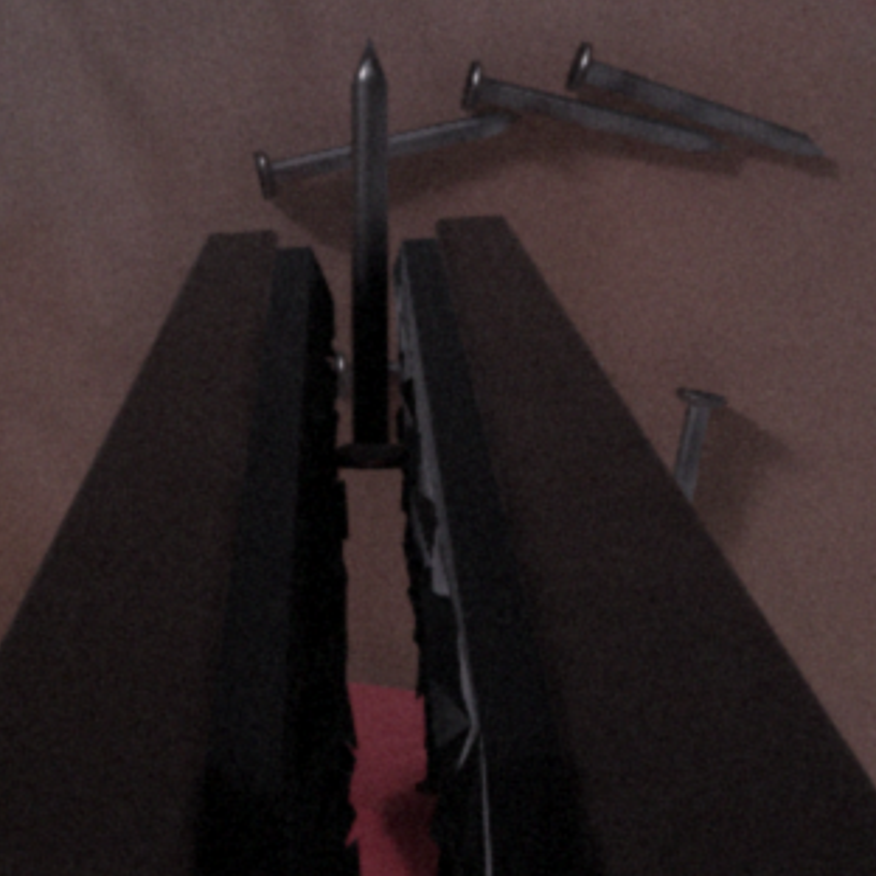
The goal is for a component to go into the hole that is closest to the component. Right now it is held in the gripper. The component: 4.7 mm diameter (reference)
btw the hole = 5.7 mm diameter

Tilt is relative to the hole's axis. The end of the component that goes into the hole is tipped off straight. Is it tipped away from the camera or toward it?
away
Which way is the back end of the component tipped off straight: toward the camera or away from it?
The back end is tipped toward the camera.
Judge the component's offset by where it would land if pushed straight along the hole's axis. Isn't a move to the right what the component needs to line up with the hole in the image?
Yes
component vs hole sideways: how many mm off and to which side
2.6 mm, left
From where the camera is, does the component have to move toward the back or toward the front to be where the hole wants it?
back
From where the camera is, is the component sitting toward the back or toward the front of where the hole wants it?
front
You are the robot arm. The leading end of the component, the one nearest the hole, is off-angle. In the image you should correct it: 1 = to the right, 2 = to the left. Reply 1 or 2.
1
